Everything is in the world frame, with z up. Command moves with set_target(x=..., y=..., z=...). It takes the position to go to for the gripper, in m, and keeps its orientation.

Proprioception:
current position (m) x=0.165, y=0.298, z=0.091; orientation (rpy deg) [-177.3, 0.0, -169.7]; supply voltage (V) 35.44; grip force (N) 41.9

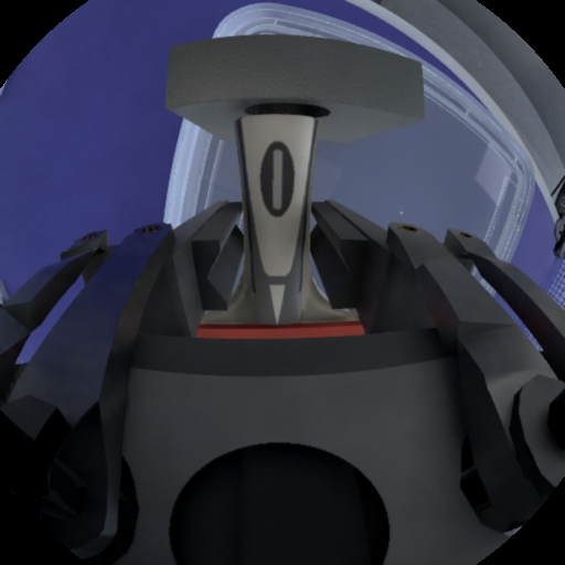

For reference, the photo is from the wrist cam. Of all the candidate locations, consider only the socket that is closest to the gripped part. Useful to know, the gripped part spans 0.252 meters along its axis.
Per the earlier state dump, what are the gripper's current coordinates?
x=0.165, y=0.298, z=0.091

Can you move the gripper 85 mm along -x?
set_target(x=0.080, y=0.298, z=0.091)
